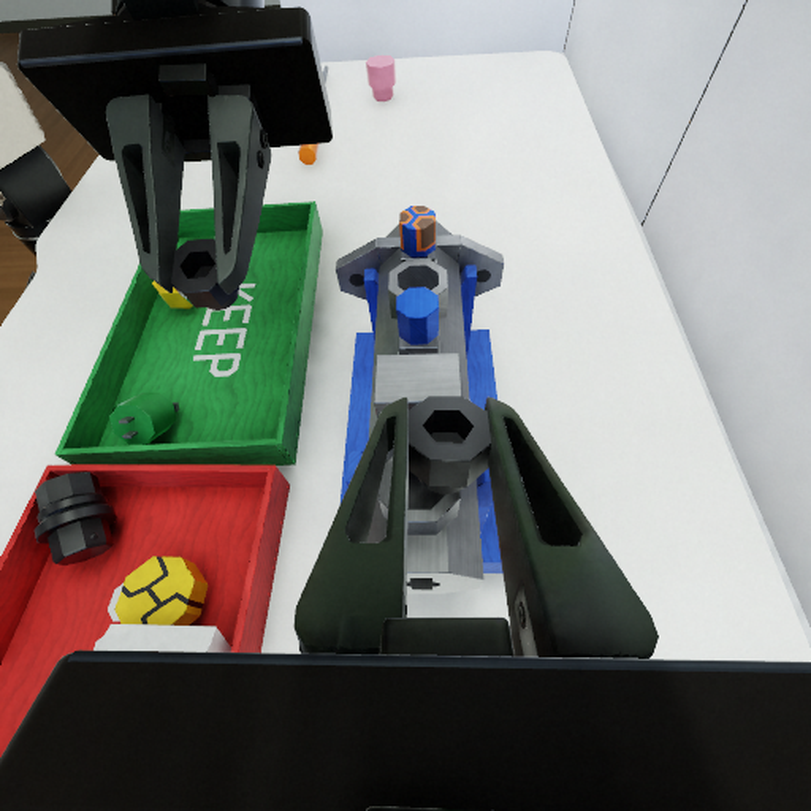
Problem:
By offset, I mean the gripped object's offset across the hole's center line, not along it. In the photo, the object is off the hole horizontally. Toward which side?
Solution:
The right side

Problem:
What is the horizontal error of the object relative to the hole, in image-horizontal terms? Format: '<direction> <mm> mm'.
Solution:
right 7.9 mm

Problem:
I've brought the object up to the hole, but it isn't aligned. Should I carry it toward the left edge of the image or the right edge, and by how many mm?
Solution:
The left edge, 7.9 mm

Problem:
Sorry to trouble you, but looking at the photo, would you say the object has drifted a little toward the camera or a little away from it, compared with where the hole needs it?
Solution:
away

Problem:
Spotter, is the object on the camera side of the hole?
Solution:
No

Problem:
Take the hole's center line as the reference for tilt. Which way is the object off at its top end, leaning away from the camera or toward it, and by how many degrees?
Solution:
Away from the camera, 14.7°

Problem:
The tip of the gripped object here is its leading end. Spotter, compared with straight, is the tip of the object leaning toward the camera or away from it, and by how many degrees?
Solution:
Toward the camera, 14.7°

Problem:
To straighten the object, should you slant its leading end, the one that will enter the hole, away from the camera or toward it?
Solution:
away

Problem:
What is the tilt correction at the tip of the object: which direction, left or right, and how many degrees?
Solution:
Right, 2.1°

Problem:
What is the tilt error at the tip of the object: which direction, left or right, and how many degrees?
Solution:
Left, 2.1°
